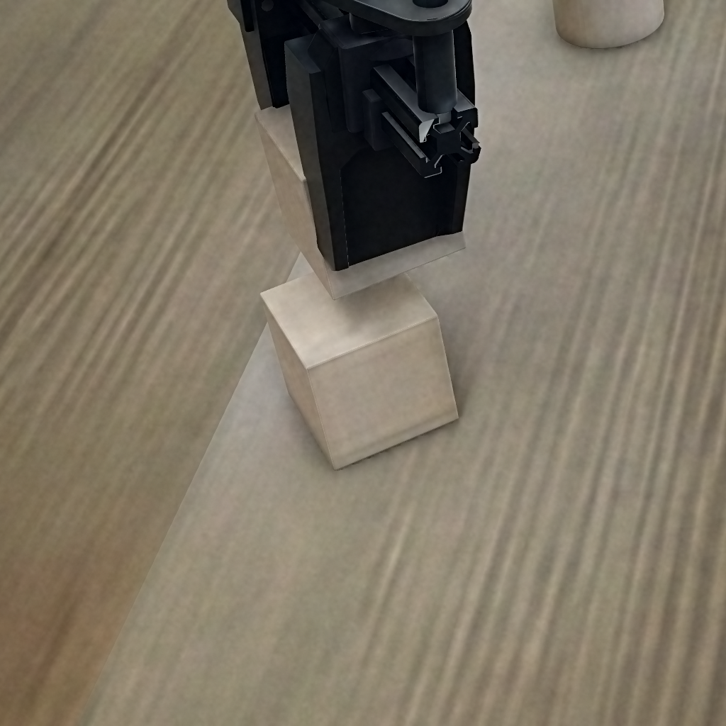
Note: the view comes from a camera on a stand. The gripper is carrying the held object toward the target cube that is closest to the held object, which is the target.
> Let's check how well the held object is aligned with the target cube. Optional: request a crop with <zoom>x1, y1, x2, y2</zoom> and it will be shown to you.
<zoom>200, 0, 650, 450</zoom>
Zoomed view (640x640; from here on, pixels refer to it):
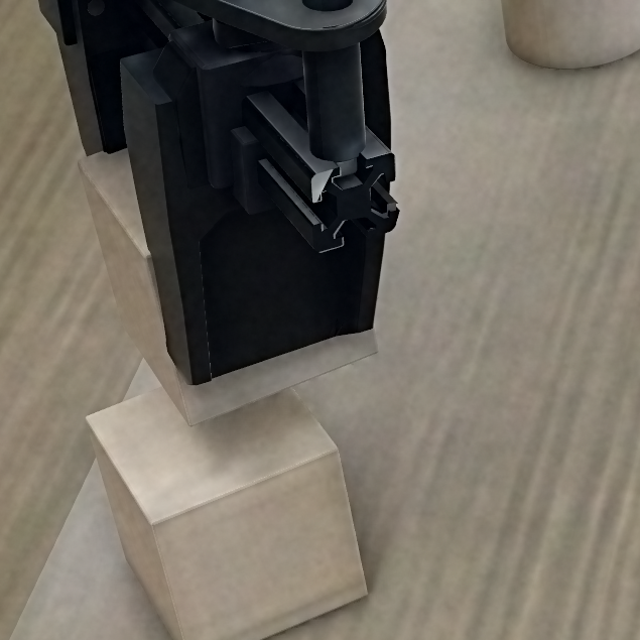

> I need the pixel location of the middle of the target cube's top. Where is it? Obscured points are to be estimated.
[208, 431]

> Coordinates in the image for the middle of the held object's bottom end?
[248, 339]

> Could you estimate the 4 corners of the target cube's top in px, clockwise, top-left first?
[82, 415], [261, 344], [339, 447], [149, 524]

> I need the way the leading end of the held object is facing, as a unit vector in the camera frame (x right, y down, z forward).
[0.19, 0.75, 0.63]

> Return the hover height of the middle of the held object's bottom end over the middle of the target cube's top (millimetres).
11.1 mm

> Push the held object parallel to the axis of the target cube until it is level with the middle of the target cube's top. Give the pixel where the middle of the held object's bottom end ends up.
[262, 400]

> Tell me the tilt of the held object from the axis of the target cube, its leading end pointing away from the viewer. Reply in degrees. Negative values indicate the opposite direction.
-0.4

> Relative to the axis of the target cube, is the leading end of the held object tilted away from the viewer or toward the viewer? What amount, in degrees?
toward, 0.4 degrees

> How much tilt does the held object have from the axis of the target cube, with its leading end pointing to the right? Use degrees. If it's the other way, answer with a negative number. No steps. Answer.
0.5

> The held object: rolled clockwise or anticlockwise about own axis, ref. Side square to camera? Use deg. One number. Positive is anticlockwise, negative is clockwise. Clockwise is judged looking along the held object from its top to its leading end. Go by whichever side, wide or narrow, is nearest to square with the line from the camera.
13.7

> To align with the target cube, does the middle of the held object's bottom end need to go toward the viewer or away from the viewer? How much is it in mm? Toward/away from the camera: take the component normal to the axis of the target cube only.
toward, 3.9 mm

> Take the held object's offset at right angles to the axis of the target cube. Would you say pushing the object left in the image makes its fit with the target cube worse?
No

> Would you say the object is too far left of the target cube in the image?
No

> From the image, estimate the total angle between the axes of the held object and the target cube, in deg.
0.6 degrees
